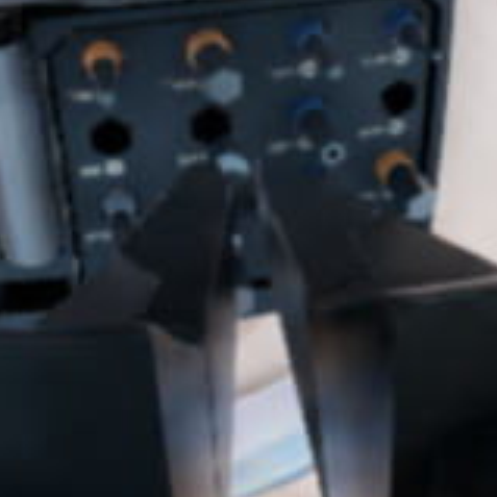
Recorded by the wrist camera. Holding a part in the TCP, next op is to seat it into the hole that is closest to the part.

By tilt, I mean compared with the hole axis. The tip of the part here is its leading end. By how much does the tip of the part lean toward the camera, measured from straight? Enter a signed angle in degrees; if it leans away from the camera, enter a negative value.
-16°
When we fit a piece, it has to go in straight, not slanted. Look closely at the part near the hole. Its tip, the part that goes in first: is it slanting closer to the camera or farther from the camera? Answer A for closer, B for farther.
B
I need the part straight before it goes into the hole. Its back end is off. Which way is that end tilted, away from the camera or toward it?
Toward the camera.
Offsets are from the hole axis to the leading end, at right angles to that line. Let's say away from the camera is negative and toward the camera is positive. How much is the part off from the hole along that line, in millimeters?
+3.2 mm
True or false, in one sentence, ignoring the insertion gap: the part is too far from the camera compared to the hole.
False, it is not too far from the camera.
